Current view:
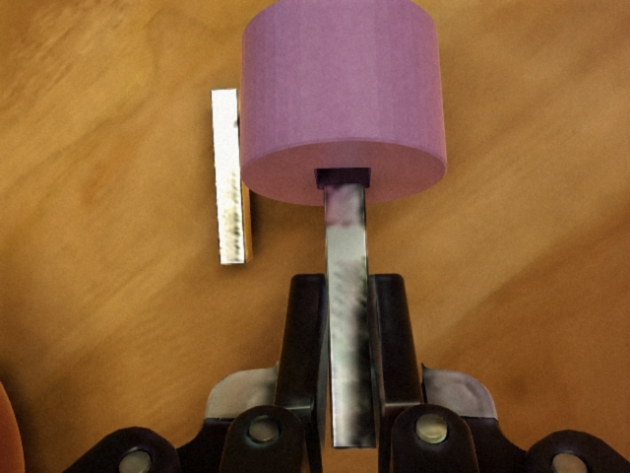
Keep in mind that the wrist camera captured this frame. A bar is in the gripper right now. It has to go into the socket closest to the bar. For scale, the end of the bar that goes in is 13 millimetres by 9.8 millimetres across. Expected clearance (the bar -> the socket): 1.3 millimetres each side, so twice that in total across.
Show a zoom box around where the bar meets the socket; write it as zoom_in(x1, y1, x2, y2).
zoom_in(240, 130, 550, 440)
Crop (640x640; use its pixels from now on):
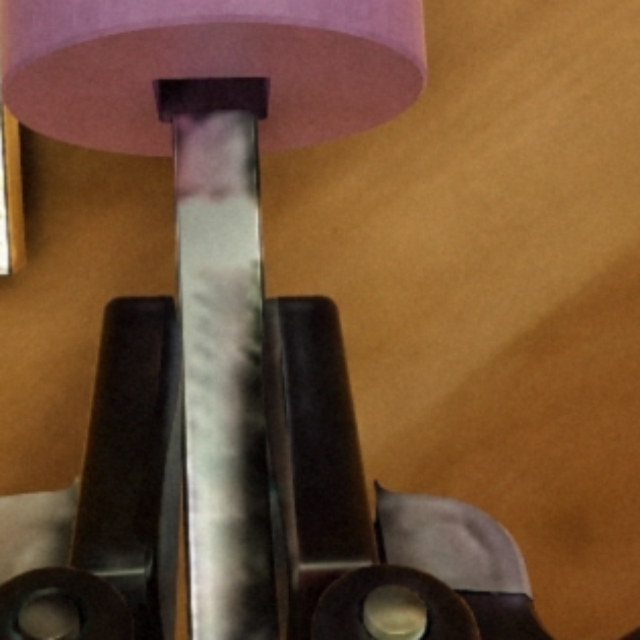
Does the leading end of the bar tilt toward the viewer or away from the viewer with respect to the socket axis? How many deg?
2.0° away
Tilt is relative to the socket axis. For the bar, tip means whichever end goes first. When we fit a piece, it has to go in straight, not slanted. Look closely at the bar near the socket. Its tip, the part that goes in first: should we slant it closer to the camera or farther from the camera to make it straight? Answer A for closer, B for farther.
A
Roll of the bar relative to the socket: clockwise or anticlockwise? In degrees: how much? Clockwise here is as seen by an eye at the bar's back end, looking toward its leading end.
0.8° anticlockwise
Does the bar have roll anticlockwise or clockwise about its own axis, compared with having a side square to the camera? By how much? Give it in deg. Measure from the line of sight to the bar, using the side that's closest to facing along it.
1.4° anticlockwise
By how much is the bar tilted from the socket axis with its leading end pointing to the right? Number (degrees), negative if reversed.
0.8
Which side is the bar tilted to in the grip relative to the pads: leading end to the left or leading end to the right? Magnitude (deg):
0.1° left
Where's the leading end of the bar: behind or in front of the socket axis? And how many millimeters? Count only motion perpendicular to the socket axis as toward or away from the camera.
5.9 mm behind
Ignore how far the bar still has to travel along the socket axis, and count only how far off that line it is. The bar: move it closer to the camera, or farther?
Closer
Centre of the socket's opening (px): [212, 100]
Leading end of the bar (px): [215, 127]
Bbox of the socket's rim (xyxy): [151, 74, 271, 123]
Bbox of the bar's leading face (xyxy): [171, 107, 257, 146]
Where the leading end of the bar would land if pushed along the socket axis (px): [215, 116]
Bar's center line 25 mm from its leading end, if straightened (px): [222, 345]
